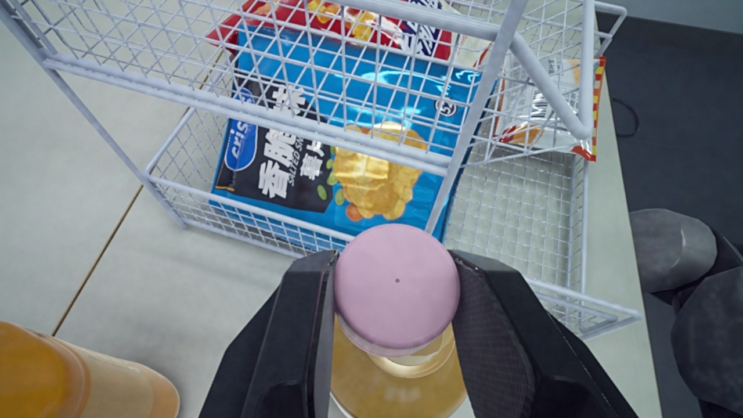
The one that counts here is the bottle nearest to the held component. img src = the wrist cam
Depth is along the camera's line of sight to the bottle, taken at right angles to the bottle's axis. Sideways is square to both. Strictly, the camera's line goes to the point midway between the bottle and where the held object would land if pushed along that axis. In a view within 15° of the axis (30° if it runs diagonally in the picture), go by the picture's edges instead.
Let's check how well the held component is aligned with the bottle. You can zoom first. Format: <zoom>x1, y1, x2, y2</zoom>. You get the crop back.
<zoom>260, 168, 510, 418</zoom>
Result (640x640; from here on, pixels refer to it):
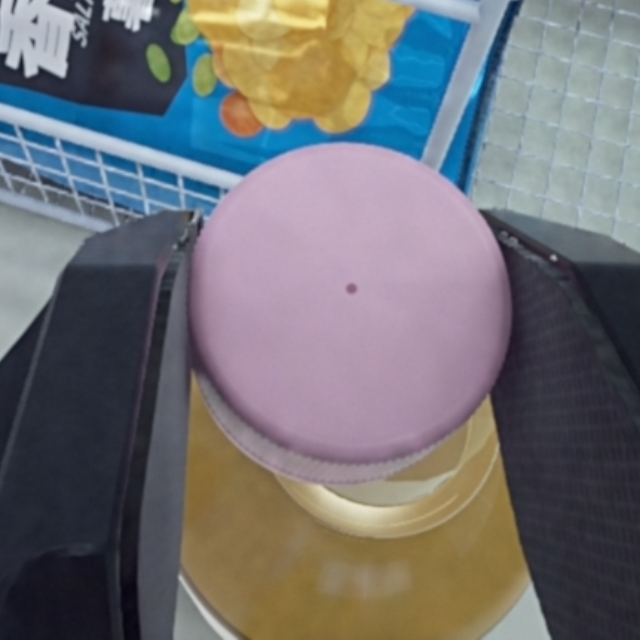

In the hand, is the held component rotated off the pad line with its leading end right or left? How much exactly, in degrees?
left, 1 degree

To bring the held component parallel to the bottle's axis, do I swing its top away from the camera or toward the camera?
away

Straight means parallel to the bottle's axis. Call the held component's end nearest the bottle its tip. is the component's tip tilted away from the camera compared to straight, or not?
yes

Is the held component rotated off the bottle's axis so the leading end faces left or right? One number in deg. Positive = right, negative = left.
-2

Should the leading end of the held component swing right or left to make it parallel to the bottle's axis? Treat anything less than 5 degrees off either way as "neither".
neither
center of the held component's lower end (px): [332, 335]
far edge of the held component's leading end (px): [386, 215]
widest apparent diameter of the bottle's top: 224 px
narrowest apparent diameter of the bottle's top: 208 px
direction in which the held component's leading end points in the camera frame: [-0.05, 0.44, 0.90]
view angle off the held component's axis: 14 degrees

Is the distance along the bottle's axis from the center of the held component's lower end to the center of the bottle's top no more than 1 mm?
no
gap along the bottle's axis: 0.0090 m
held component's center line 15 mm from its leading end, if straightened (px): [346, 287]
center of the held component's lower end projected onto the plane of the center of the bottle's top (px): [325, 359]
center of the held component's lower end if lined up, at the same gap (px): [409, 345]
